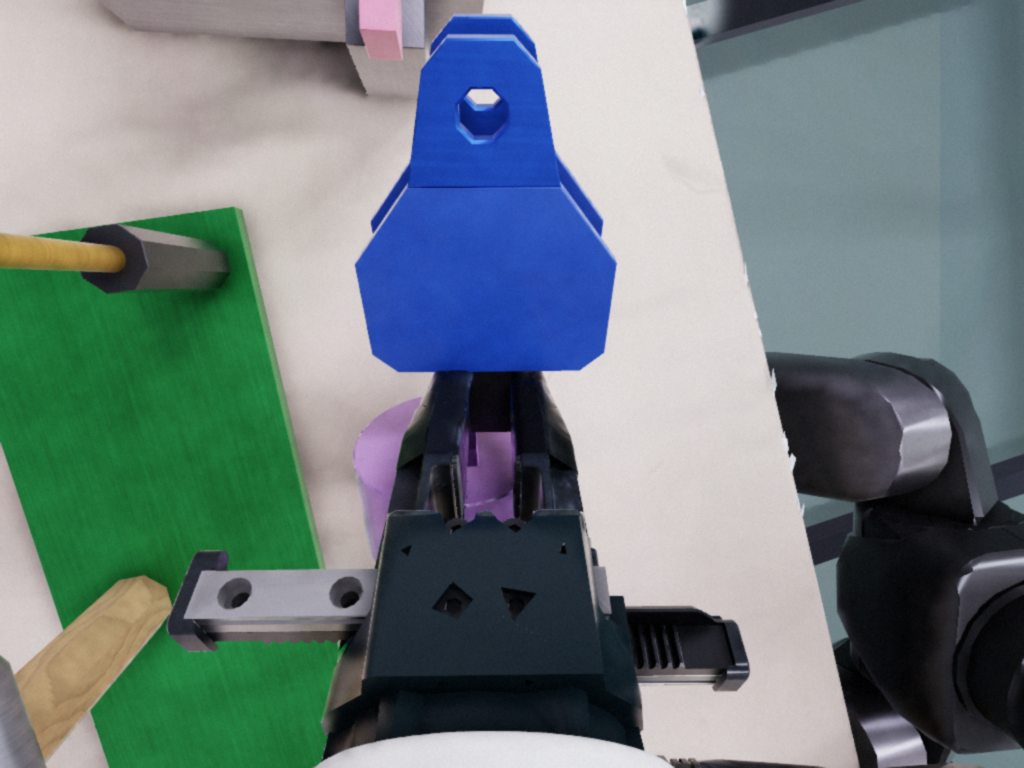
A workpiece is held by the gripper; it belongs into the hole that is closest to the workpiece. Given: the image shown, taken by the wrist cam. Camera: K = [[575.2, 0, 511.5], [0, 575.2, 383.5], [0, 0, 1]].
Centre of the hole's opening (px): (452, 440)
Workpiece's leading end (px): (491, 404)
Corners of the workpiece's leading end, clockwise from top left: (472, 379), (509, 379), (511, 432), (470, 432)
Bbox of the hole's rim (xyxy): [427, 415, 479, 469]
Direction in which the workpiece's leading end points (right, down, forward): [-0.01, 0.75, 0.66]
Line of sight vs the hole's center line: 55°
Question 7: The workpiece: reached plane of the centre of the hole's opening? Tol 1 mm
No
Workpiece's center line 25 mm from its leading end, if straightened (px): (489, 331)
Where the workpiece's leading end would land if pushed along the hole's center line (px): (491, 438)
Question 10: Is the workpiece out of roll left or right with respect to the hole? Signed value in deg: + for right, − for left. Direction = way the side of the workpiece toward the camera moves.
-5
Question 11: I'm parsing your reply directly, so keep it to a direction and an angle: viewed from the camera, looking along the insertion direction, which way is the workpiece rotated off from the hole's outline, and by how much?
clockwise 5°
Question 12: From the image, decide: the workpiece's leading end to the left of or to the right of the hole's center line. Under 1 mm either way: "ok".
Right
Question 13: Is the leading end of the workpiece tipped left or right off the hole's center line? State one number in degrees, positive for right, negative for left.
1
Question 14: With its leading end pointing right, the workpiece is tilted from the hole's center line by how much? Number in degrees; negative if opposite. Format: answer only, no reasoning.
1
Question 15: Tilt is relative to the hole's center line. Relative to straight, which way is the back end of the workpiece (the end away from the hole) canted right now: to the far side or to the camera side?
Camera side
